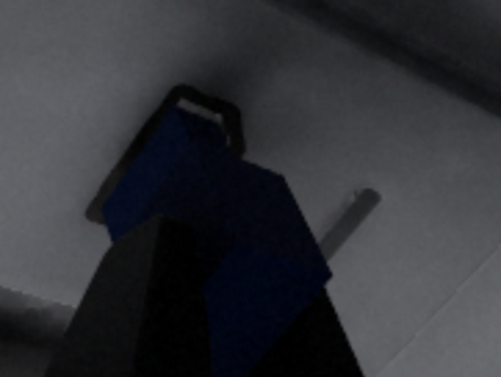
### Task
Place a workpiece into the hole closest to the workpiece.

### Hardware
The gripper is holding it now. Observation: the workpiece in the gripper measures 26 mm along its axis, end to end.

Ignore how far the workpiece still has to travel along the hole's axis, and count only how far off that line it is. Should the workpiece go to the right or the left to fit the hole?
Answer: It should go to the right.
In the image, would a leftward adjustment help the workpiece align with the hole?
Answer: No
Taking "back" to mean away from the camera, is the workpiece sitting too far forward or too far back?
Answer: too far forward
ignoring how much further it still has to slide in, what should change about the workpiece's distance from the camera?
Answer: make it farther
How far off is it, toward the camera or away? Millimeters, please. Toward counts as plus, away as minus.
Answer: +3.9 mm
